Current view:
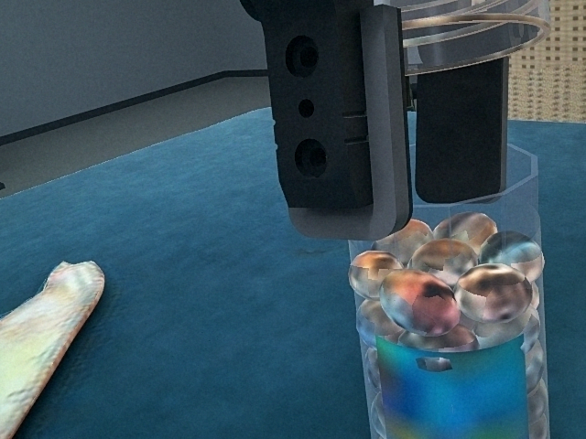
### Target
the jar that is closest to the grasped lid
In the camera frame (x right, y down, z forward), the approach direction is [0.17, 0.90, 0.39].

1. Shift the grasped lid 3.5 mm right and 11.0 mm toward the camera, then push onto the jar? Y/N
No. That move goes the wrong way. Tilt the grasped lid's top 18° toward the camera, pivoting on its bottom. Move the grasped lid 3.5 mm right and 11.0 mm away from the camera. Then push it straight on.
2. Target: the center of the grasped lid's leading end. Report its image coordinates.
[410, 57]
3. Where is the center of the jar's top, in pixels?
[435, 168]
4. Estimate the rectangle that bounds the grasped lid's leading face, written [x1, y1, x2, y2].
[284, 20, 551, 80]
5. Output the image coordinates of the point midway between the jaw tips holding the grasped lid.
[414, 206]
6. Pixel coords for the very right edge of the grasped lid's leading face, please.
[548, 38]
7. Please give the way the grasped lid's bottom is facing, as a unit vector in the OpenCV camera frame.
[0.09, 0.99, 0.09]
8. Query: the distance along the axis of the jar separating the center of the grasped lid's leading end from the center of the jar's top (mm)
30.0 mm
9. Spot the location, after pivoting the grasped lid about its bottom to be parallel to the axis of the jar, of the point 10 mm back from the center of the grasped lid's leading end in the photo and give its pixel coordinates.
[406, 8]
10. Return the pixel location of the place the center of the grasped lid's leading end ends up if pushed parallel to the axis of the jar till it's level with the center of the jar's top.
[421, 186]
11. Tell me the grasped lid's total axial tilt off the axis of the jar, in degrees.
18°
